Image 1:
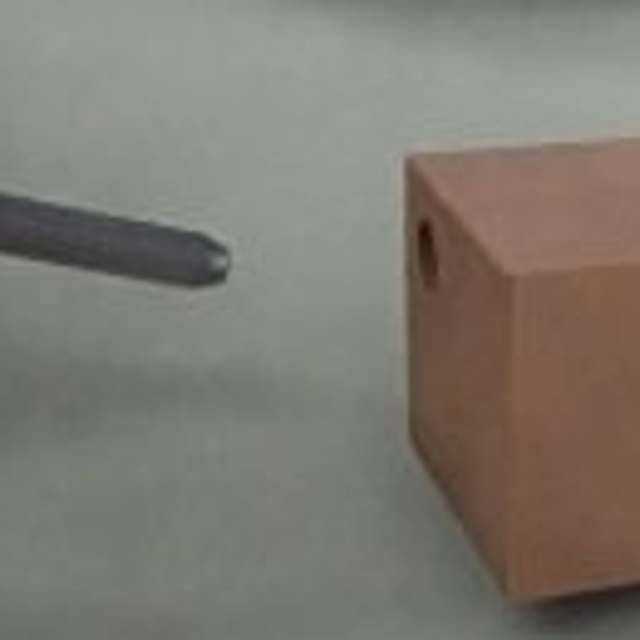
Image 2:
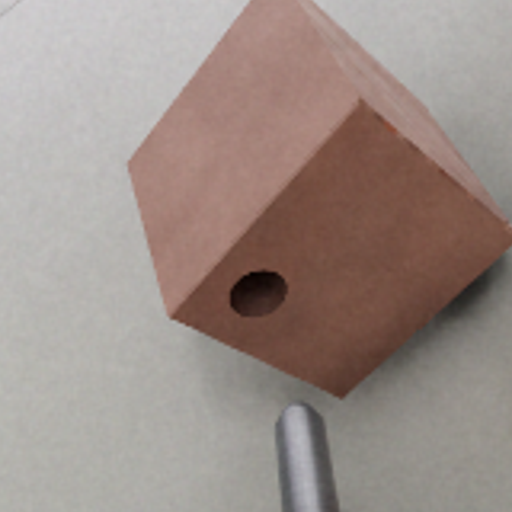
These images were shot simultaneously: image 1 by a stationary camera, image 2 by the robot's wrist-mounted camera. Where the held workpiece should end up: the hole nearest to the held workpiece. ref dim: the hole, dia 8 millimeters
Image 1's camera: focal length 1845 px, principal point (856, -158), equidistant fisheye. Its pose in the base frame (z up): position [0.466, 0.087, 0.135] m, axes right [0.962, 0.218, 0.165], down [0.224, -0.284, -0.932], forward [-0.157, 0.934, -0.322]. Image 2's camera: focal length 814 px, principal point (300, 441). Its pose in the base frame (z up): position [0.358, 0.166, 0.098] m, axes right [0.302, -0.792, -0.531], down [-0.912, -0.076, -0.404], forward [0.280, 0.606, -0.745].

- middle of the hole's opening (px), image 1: (427, 255)
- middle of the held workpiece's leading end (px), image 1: (226, 266)
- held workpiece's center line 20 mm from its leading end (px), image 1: (34, 230)
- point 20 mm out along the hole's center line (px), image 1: (239, 270)
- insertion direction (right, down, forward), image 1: [0.88, -0.01, 0.48]
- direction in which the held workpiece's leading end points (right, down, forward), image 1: [0.84, 0.24, 0.49]
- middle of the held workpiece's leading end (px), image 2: (297, 412)
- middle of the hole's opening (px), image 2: (258, 294)
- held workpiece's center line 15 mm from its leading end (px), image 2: (309, 504)
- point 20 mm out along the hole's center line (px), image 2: (299, 403)
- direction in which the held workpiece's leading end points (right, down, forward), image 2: [-0.08, -0.66, 0.74]
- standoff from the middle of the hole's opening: 21.2 mm
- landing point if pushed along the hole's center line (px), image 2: (254, 296)
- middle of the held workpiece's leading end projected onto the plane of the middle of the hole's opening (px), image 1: (426, 251)

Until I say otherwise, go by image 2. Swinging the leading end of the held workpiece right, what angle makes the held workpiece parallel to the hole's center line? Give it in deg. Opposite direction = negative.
-8

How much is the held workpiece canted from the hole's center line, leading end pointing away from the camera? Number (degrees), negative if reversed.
12
